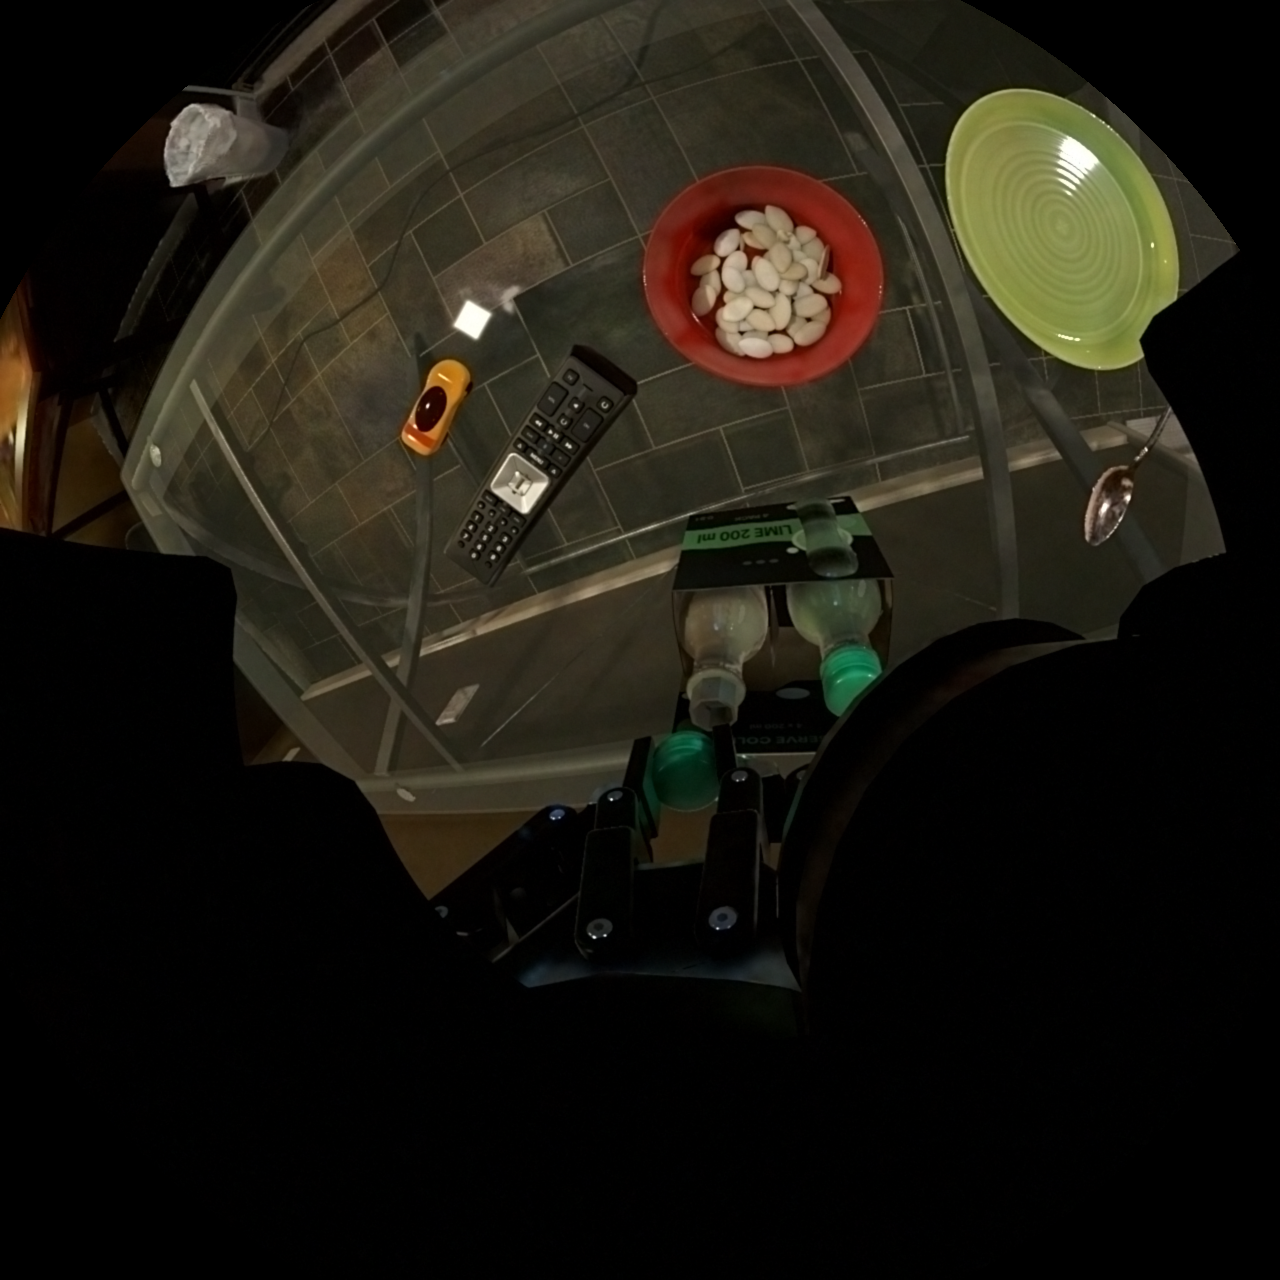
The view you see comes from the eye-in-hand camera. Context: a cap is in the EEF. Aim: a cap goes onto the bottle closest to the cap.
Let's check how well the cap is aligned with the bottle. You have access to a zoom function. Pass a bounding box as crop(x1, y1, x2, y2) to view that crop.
crop(600, 650, 780, 830)
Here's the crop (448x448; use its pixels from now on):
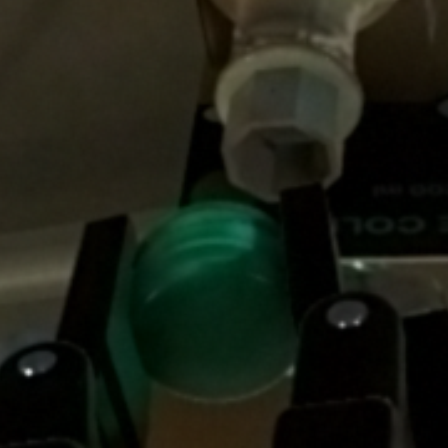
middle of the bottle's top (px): (281, 162)
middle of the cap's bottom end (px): (216, 271)
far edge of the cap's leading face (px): (210, 338)
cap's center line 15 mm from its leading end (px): (215, 330)
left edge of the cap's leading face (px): (132, 264)
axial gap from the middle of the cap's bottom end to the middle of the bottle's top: 28.1 mm
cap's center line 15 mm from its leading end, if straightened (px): (203, 350)
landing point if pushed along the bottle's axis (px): (237, 144)

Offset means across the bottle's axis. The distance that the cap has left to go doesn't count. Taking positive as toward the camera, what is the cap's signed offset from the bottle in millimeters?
+2.9 mm

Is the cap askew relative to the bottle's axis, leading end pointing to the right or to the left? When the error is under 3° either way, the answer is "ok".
left

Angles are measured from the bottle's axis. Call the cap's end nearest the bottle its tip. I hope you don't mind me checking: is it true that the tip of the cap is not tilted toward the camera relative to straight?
Yes

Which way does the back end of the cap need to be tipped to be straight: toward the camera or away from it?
The back end needs to be tipped away from the camera.
